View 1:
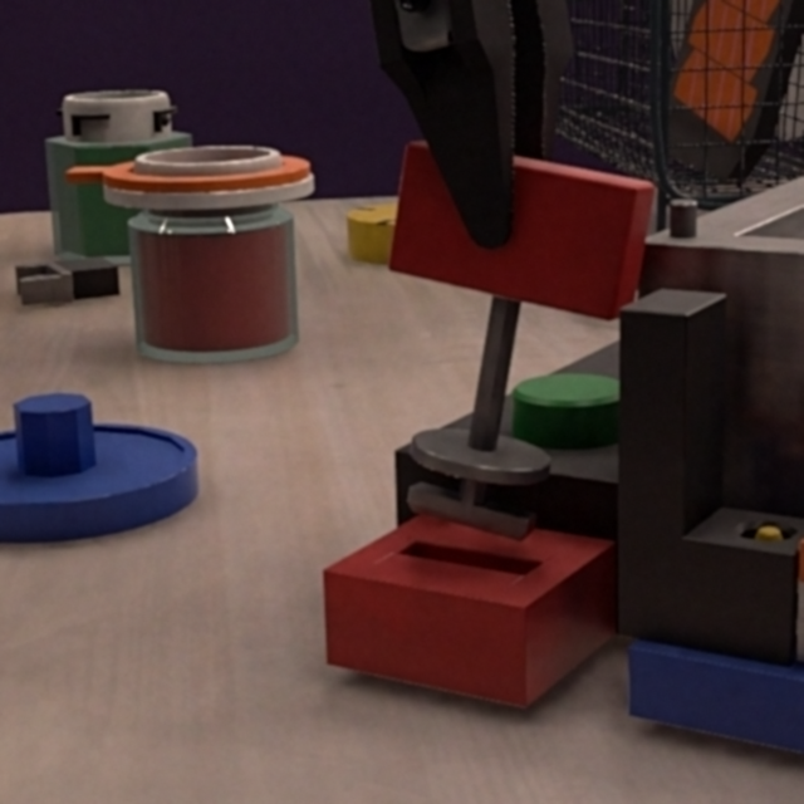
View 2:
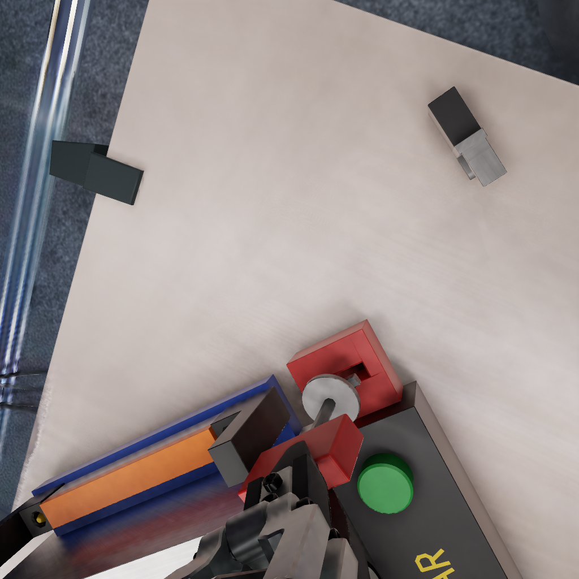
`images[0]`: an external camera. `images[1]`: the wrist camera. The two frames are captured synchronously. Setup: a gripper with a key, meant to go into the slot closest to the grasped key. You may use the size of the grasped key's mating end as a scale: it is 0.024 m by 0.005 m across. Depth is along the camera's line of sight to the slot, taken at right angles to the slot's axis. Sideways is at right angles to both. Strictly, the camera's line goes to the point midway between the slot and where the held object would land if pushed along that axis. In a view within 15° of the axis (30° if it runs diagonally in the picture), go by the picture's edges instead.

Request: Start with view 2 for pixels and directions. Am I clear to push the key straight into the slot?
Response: No. Tilt the key's rear end 10° nearer to the camera, pivoting on its leading end. Roll it 6° clockwise, as seen from its rear end. Then push it straight in.
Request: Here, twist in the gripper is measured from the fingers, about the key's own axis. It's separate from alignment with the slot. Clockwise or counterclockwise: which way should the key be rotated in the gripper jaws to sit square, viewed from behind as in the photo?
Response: Clockwise
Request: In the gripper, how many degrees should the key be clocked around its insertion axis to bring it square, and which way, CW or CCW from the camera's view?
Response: 7° CW
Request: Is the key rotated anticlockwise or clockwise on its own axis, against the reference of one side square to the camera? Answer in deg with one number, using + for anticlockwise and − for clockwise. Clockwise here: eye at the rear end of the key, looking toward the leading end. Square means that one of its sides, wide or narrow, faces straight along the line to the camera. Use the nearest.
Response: -32
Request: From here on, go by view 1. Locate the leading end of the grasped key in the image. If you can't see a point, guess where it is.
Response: (468, 525)
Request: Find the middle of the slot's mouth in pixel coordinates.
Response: (468, 557)
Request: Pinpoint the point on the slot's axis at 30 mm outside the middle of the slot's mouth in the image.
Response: (465, 401)
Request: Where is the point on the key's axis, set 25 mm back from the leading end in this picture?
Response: (490, 395)
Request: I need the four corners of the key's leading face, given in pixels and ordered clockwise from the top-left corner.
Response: (406, 511), (416, 506), (531, 539), (522, 544)
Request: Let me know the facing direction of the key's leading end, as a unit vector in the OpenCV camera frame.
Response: [-0.15, 0.96, 0.23]
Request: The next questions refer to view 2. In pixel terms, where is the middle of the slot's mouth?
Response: (340, 380)
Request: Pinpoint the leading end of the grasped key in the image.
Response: (338, 385)
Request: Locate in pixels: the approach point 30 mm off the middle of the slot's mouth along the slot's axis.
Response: (328, 406)
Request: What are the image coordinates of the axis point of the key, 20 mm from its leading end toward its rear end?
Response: (326, 409)
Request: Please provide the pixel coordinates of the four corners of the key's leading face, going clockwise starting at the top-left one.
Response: (316, 391), (355, 371), (361, 379), (321, 399)
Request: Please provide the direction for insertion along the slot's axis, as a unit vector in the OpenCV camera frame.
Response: [0.27, -0.19, 0.94]
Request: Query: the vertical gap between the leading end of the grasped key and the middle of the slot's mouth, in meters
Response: 0.0062
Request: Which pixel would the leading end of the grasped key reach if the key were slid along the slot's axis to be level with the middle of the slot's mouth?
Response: (340, 380)
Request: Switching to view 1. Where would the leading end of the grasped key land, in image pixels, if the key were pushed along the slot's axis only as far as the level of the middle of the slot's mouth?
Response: (469, 557)
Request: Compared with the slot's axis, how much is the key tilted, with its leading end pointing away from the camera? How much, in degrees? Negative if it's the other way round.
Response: -2
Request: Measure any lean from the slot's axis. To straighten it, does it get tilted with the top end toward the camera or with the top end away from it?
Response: Top toward
